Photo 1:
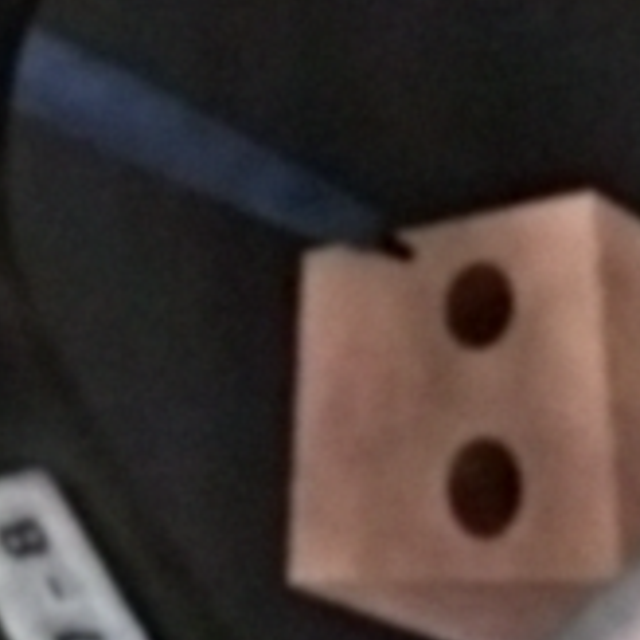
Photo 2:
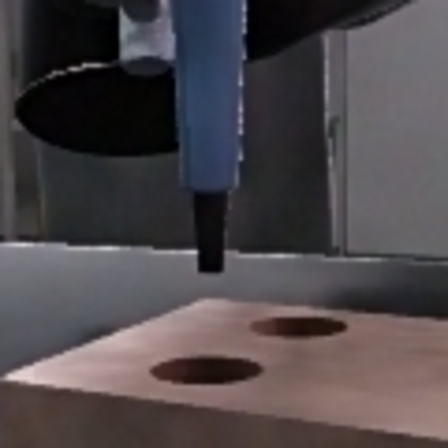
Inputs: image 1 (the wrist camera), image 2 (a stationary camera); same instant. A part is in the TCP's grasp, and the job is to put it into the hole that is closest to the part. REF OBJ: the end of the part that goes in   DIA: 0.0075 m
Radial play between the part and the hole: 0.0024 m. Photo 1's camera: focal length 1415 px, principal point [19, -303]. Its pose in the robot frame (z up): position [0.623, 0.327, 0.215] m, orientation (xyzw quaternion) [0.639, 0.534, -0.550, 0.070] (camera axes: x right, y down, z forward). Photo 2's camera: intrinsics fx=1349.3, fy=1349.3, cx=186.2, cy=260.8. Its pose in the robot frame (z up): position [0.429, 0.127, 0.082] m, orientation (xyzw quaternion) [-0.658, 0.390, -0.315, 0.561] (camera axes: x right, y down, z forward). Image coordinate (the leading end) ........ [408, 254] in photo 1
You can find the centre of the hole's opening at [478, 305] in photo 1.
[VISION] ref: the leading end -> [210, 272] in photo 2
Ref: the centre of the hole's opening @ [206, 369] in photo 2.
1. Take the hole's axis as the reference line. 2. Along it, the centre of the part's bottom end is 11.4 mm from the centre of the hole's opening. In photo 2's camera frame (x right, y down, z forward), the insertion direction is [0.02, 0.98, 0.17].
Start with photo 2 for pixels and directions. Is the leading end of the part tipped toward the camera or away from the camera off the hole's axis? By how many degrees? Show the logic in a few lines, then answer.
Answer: If it were straight, the part would be seen about 80° from end-on
It's seen about 81° from end-on
Its rear end leans 81 - 80 = 1° away from the camera, so its leading end points toward the camera
=> Toward, 1 deg

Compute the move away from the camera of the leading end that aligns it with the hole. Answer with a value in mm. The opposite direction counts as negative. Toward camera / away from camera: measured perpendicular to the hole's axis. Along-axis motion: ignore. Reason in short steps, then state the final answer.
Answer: Photo 2: leading end at [210, 272], hole at [206, 369]
Photo 1: leading end at [408, 254], hole at [478, 305]
Let g be the gap along the axis, d the offset away from photo 2's camera, and s the offset to the right in photo 2
s ≈ 0.7 mm
In photo 2 it looks 10.0 mm out along the axis: 0.97 g + 0.25 d = 10.0
In photo 1 it looks 10.6 mm out along the axis: 0.66 g - 0.63 d + 0.4 s = 10.6
Solving: g = 11.4 mm, d = -4.4 mm
=> 4.4

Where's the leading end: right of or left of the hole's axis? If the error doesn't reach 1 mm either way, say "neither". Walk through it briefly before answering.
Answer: Leading end at [210, 272], hole at [206, 369]
Gap along the axis ≈ 11.4 mm
Pushed straight in, it lands at [213, 380]
Its miss has a component of 6.3 px right
Scale that way ≈ 9.47 px/mm
Offset = 6.3 / 9.47 = 0.7 mm
=> neither

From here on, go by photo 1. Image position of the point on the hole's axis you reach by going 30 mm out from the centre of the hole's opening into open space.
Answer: [331, 229]

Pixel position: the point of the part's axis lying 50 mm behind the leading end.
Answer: [144, 125]

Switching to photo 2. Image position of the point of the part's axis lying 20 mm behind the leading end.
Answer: [208, 75]

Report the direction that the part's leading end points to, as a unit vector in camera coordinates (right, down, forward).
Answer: [0.01, 0.99, 0.15]

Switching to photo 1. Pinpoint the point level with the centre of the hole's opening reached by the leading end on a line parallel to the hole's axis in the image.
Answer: [462, 282]
